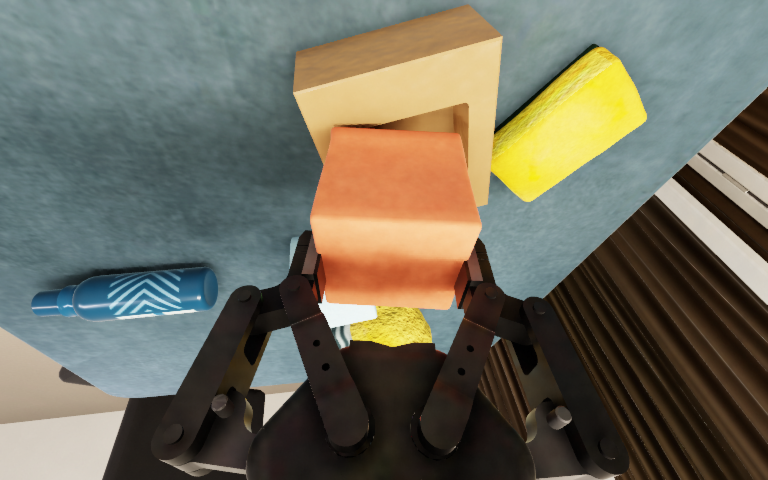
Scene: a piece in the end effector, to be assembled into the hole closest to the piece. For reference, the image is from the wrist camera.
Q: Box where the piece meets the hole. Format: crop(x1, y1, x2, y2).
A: crop(250, 0, 540, 290)
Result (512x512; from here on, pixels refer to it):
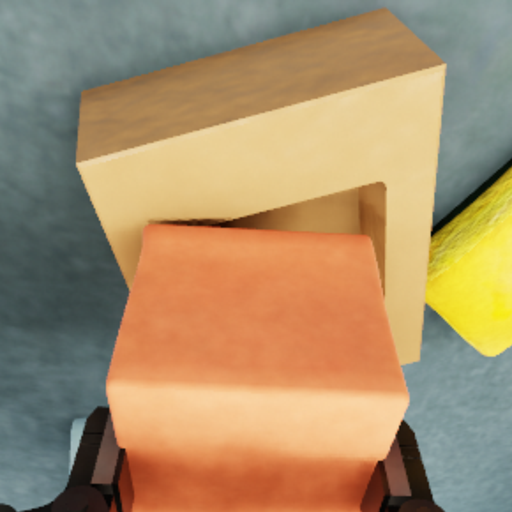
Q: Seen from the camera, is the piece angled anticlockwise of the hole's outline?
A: No
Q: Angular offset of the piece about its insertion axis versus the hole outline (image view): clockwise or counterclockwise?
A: clockwise
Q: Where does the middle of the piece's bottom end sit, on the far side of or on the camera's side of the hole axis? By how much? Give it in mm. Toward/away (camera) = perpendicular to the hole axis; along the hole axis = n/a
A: camera's side, 3.9 mm
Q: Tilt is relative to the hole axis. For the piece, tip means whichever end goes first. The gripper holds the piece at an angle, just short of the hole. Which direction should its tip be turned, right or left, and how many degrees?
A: Left, 9 degrees
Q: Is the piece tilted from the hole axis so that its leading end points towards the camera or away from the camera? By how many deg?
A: away, 3°
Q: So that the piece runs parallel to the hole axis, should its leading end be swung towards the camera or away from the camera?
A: towards
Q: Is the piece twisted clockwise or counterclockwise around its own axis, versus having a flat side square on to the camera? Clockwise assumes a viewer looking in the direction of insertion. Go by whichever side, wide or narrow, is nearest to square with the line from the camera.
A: clockwise
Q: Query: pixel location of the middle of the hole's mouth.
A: (285, 300)
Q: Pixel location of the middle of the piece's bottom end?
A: (251, 316)
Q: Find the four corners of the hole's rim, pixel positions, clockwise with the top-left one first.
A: (156, 238), (387, 179), (384, 348), (209, 390)
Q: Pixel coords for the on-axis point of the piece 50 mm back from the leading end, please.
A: (249, 425)
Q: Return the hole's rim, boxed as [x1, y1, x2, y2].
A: [156, 179, 387, 390]
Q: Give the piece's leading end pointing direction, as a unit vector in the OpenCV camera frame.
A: [0.02, -0.76, 0.65]
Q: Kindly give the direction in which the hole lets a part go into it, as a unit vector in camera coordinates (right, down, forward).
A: [-0.14, -0.76, 0.63]
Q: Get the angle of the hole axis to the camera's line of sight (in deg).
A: 40°
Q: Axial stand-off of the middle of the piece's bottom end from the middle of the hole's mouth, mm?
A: 7.5 mm
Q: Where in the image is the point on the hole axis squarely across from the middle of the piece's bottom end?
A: (289, 313)
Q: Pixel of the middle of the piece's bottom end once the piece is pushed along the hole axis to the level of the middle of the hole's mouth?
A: (247, 303)
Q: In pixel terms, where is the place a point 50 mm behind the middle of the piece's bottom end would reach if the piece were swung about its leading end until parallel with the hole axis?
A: (278, 424)
